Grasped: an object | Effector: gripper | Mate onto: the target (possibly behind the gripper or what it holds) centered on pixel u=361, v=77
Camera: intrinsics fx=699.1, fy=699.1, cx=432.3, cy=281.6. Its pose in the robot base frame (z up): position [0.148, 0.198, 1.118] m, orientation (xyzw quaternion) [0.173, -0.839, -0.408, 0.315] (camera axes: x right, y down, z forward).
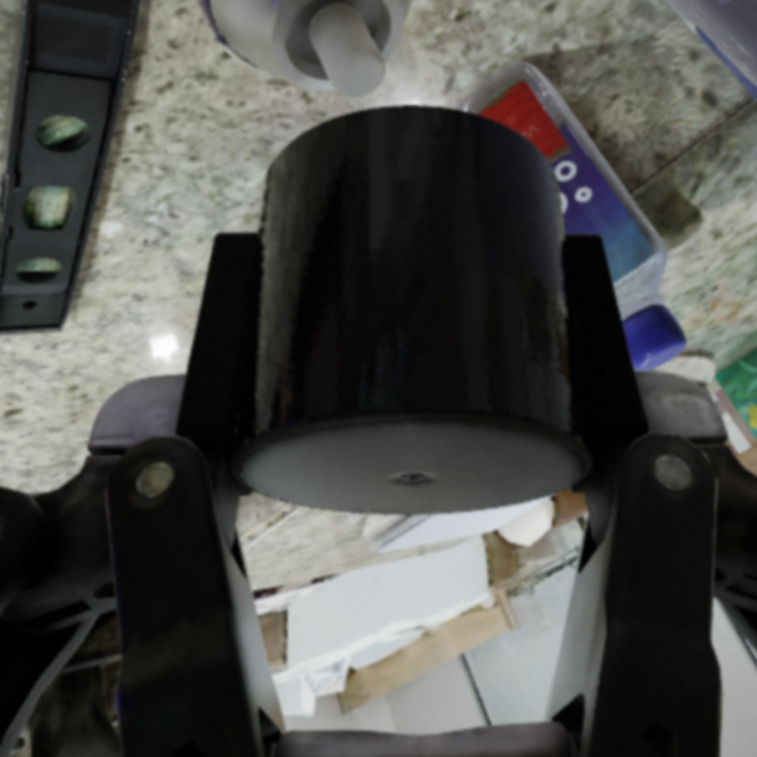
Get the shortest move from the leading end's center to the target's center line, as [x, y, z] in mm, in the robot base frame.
[-4.9, 0.2, 0.0]

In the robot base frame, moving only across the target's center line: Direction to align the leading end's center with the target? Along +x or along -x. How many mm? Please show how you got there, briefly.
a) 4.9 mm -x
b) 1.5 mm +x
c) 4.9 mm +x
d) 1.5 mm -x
Move right ≈ 2.8 mm, along [-0.62, -0.78, 0.00]
Move farther from the camera ≈ 4.0 mm, along [-0.78, 0.62, 0.00]
x: 2.8 × -0.62 + 4.0 × -0.78 = -4.9 mm
=> a

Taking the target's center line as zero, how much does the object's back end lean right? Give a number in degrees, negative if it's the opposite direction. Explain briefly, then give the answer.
Leading end at [411, 209]
30 mm back along its center line: [412, 365]
If it were straight, that would be at [483, 351]
The difference has a component of 68.6 px left
At about 6.36 px/mm, that's 68.6 / 6.36 = 10.8 mm
Its back end leans asin(10.8 / 30) = 21° that way, so its leading end points right
=> -21

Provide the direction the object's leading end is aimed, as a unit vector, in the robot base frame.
[-0.29, -0.23, -0.93]

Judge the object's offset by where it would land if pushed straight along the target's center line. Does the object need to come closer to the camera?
No.

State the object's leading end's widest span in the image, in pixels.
296

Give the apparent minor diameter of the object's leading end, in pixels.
178

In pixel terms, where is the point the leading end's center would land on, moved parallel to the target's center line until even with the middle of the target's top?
[342, 71]
